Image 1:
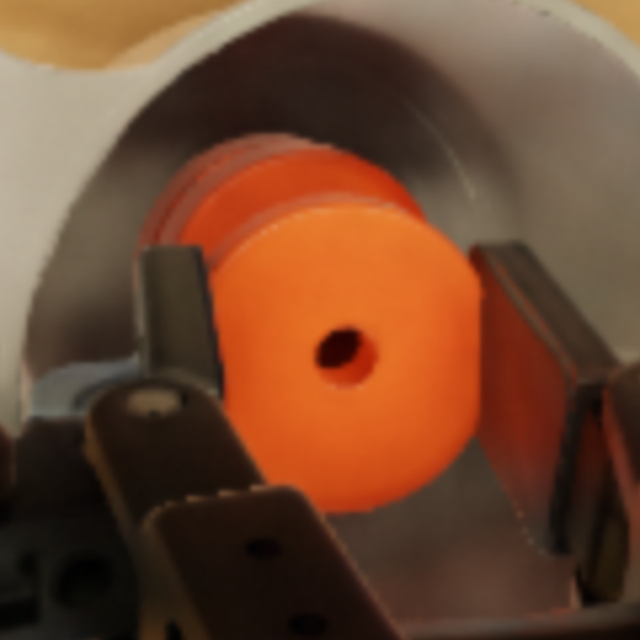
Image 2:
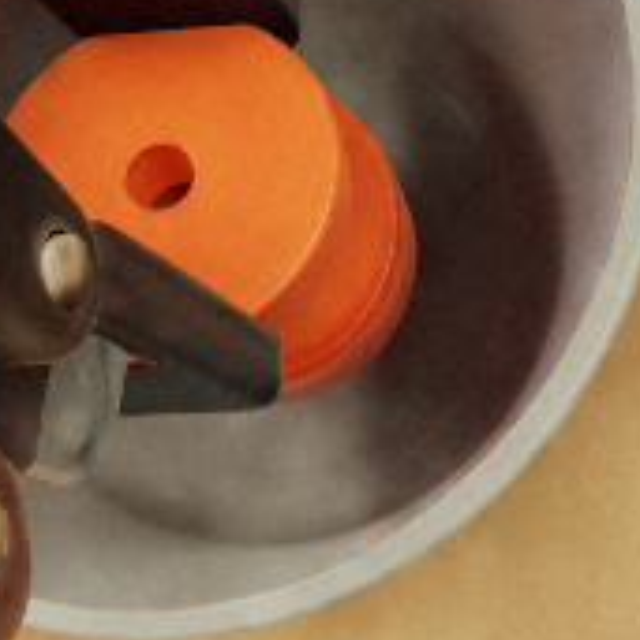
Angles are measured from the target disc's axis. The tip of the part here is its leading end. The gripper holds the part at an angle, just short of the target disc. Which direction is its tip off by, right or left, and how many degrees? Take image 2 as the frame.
Left, 3 degrees
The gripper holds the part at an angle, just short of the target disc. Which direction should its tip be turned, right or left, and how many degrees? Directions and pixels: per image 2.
Right, 3 degrees
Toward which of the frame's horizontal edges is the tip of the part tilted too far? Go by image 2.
Toward the bottom edge
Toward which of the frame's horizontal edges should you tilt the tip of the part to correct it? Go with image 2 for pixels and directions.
Toward the top edge
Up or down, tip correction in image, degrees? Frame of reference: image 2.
Up 8°
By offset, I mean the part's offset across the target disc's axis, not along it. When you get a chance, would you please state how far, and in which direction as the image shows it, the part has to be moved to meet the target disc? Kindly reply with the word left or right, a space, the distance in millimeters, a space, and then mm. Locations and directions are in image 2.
right 4.1 mm
